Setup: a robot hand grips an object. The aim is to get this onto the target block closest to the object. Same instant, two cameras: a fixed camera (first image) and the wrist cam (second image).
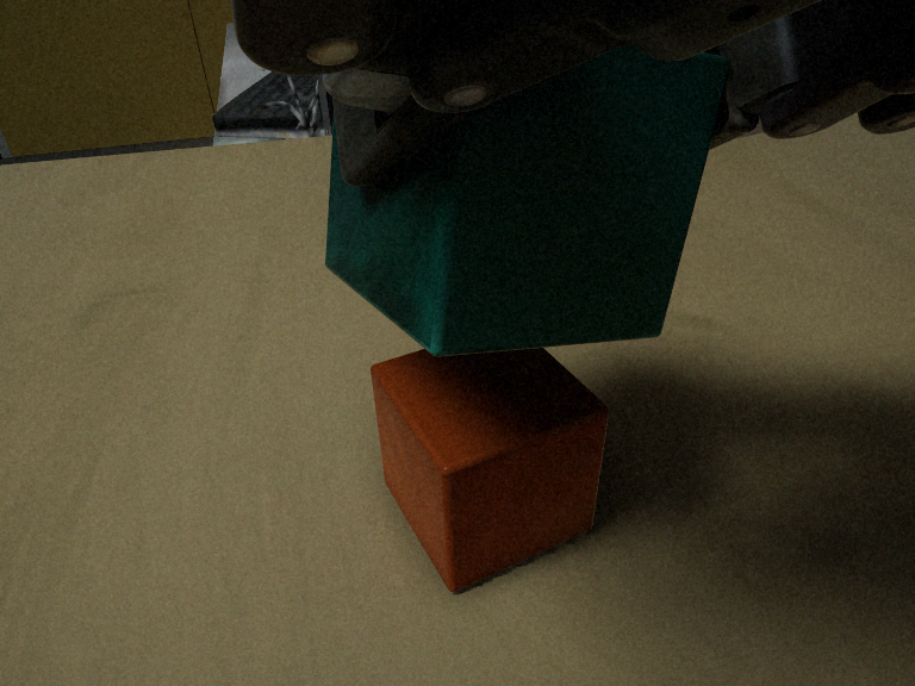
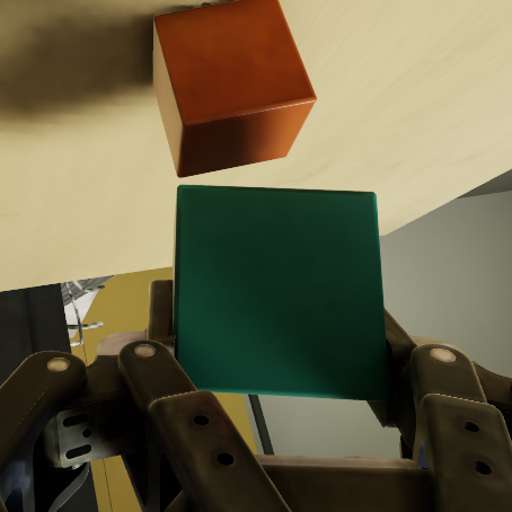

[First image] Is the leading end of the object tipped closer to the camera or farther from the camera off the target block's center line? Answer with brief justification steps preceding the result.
If it were straight, the object would be seen about 58° from end-on
It's seen about 73° from end-on
Its rear end leans 73 - 58 = 15° farther from the camera, so its leading end points closer to the camera
=> closer

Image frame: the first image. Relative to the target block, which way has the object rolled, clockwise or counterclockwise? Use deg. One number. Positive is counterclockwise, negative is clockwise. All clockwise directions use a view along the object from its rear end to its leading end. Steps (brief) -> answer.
Across its leading end, its midline runs from (368, 306) to (580, 298)
Matched to the target block, that would run from (366, 305) to (583, 299)
So it's rolled about 2° counterclockwise
=> 2

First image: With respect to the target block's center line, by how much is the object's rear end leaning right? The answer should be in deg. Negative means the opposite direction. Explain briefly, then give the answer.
Leading end at (484, 302)
30 mm back along its center line: (509, 149)
If it were straight, that would be at (484, 156)
The difference has a component of 25.5 px right
At about 5.55 px/mm, that's 25.5 / 5.55 = 4.6 mm
Its rear end leans asin(4.6 / 30) = 9° that way, so its leading end points left
=> 9
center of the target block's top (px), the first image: (484, 384)
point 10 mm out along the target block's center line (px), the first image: (484, 347)
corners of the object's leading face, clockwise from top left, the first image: (323, 268), (517, 266), (662, 339), (431, 360)
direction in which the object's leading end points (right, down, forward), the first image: [-0.14, 0.92, 0.35]
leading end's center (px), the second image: (260, 206)
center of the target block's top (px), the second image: (241, 143)
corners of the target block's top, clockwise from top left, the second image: (182, 125), (321, 98), (288, 158), (176, 180)
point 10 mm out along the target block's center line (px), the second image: (250, 172)
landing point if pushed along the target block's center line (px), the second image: (241, 143)
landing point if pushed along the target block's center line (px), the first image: (484, 384)
